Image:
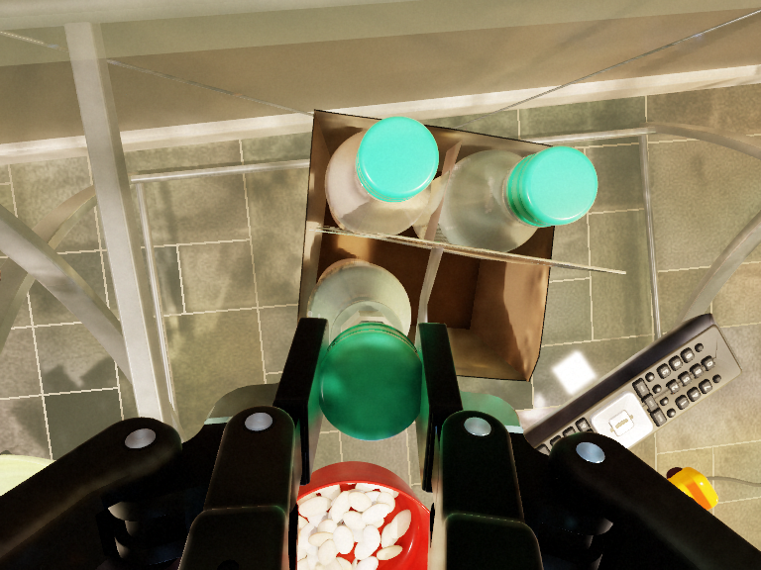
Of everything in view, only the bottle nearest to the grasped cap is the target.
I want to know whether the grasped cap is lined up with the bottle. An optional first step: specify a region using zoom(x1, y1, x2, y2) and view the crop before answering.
zoom(280, 280, 470, 470)
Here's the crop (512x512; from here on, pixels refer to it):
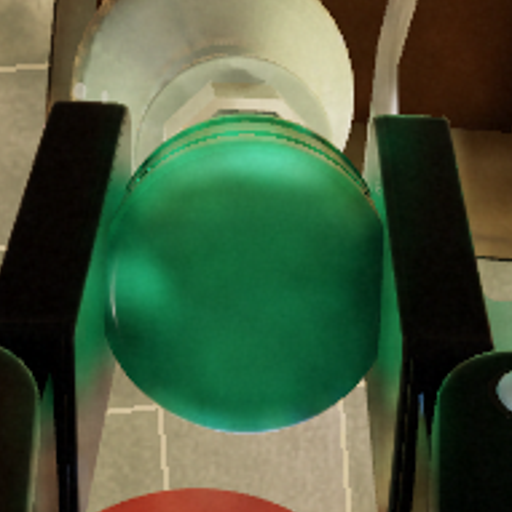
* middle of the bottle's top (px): x=244, y=177
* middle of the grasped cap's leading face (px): x=247, y=243
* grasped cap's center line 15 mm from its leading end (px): x=246, y=287
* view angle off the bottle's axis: 13°

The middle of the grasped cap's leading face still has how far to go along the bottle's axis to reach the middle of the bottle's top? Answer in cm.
Can't tell exactly when looking along the axis: about 2.1 to 3.8 cm. A side view would settle it.
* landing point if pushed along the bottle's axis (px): x=226, y=175

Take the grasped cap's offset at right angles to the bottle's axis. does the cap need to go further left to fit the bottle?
no

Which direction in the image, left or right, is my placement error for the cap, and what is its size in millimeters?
Left, 2 mm

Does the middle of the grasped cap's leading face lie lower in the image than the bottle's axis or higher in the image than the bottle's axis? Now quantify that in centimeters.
0.0 cm
